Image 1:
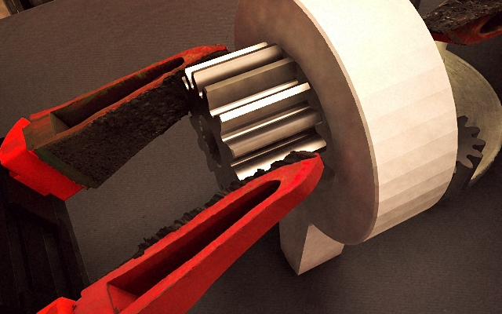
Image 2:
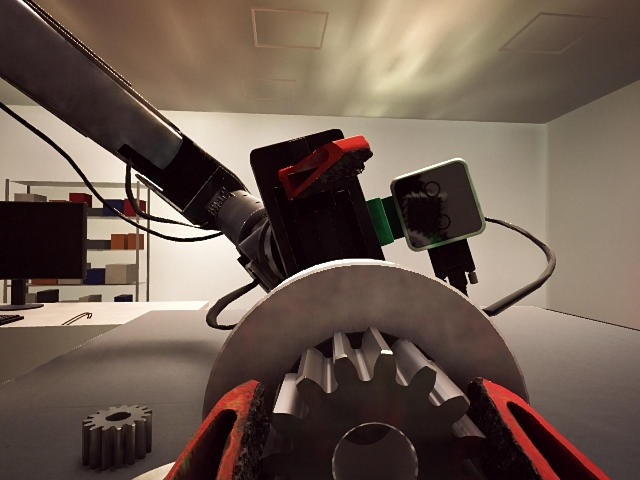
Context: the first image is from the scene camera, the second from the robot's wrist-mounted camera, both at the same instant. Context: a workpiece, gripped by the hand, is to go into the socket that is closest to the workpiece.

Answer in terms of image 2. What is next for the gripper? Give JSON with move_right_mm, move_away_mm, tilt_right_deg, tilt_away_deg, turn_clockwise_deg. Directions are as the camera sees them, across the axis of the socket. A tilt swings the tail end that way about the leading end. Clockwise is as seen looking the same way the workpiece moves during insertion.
{"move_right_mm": 0.0, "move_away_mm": 3.9, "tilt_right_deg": 0, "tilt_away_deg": 1, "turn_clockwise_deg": 0}
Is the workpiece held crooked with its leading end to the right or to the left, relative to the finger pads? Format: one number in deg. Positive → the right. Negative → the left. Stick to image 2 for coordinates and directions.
1
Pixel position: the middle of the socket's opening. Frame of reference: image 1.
(291, 120)
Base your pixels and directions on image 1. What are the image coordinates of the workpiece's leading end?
(288, 111)
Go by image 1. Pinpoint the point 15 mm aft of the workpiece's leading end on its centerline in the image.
(242, 128)
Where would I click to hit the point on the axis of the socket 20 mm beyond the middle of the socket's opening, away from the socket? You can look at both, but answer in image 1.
(232, 145)
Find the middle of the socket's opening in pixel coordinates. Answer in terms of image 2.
(366, 427)
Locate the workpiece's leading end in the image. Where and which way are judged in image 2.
(362, 413)
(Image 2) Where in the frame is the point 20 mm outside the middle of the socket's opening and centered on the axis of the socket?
(375, 471)
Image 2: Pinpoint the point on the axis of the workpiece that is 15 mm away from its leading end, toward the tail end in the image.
(369, 440)
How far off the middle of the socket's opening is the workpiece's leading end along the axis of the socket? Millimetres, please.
0.8 mm
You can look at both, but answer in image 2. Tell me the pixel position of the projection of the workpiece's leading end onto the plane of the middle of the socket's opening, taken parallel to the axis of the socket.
(362, 411)
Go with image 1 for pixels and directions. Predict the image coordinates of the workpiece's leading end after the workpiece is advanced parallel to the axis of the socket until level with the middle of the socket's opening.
(290, 110)
